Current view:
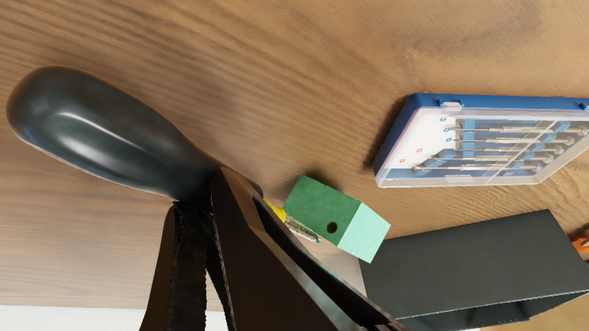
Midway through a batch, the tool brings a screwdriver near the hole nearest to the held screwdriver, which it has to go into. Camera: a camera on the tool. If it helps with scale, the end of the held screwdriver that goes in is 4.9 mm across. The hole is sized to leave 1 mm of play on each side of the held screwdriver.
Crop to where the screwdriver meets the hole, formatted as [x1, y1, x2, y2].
[260, 180, 360, 280]
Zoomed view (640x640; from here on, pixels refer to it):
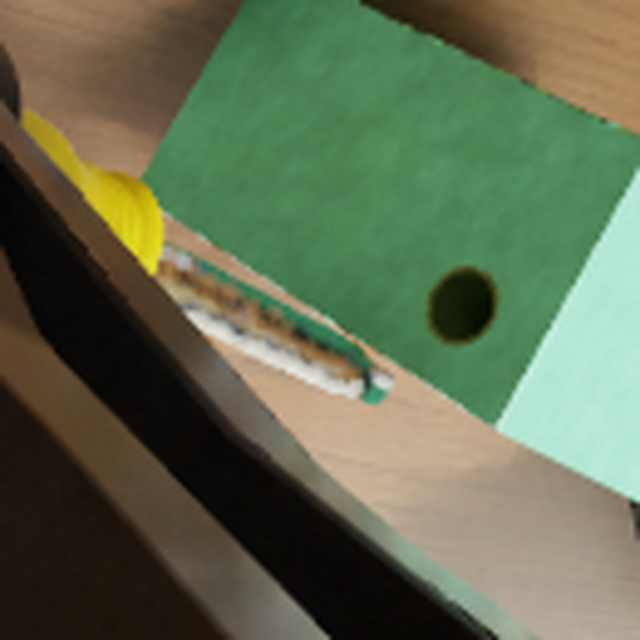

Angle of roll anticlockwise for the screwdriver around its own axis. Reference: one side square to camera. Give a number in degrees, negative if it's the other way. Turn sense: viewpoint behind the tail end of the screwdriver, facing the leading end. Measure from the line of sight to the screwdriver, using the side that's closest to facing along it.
-6

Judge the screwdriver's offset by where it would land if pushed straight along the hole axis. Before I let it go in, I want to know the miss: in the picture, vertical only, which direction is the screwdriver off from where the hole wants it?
Down

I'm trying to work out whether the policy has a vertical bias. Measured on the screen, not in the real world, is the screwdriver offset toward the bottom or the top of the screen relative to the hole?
Bottom

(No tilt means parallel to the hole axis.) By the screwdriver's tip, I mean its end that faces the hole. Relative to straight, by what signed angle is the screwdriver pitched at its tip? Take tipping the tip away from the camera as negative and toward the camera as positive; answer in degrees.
-7°

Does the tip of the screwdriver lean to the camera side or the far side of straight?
It leans to the far side, by 7°.

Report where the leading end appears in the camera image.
(387, 389)

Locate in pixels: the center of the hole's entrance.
(462, 306)

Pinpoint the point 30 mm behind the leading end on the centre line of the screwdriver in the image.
(224, 306)

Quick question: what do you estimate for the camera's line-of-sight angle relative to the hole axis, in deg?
34°

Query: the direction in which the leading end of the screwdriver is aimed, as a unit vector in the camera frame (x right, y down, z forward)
[0.49, 0.40, 0.77]

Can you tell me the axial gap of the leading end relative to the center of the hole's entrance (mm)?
9 mm

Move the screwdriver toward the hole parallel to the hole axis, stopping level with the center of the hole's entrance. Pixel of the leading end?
(436, 413)

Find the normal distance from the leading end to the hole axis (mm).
10 mm
